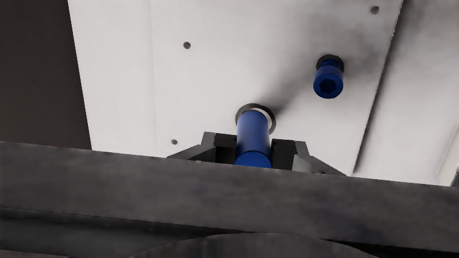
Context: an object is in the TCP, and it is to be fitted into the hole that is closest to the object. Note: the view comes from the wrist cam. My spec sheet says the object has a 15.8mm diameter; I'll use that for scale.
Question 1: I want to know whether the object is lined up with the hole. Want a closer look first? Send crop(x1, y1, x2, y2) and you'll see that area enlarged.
crop(170, 80, 310, 220)
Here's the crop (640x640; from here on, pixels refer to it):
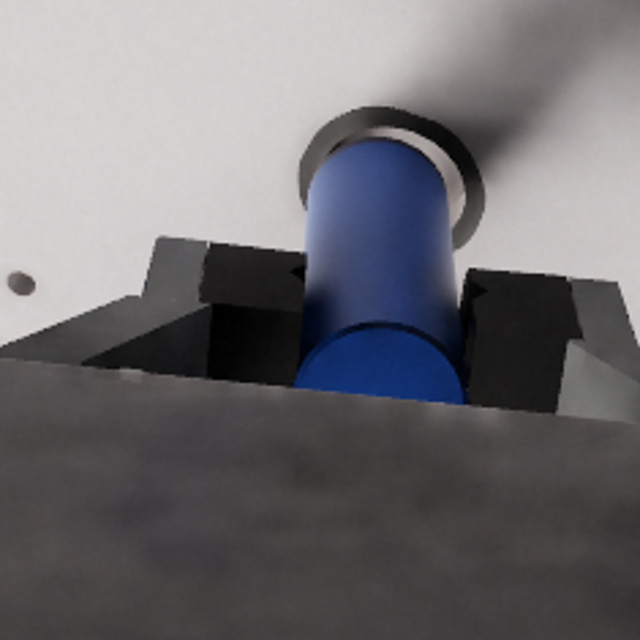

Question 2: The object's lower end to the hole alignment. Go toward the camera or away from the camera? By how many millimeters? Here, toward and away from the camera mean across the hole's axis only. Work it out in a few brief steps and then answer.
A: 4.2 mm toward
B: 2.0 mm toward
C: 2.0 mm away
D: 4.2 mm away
Leading end at (377, 201), hole at (391, 190)
Gap along the axis ≈ 5.6 mm
Pushed straight in, it lands at (386, 174)
Its miss has a component of 14.3 px toward the camera
Scale that way ≈ 7.18 px/mm
Offset = 14.3 / 7.18 = 2.0 mm
Final answer: C

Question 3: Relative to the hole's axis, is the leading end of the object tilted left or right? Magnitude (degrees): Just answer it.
Left, 7°

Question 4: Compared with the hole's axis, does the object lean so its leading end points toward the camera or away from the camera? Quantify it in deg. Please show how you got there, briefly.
Leading end at (377, 201)
30 mm back along its center line: (378, 313)
If it were straight, that would be at (324, 365)
The difference has a component of 58.7 px toward the camera
At about 7.81 px/mm, that's 58.7 / 7.81 = 7.5 mm
Its tail end leans asin(7.5 / 30) = 14° that way, so its leading end points away from the camera
Final answer: Away, 14°

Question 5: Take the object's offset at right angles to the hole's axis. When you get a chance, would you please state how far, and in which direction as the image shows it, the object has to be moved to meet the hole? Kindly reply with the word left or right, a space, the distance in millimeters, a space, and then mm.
right 1.1 mm

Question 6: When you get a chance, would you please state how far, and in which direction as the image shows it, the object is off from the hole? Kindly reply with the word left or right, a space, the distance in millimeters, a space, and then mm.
left 1.1 mm

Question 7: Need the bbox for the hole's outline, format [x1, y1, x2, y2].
[319, 127, 464, 252]

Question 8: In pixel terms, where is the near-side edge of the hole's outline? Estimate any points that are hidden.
(410, 131)

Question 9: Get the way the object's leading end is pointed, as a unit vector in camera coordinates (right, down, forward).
[0.04, -0.38, 0.92]

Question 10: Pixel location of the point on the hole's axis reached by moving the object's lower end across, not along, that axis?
(382, 218)
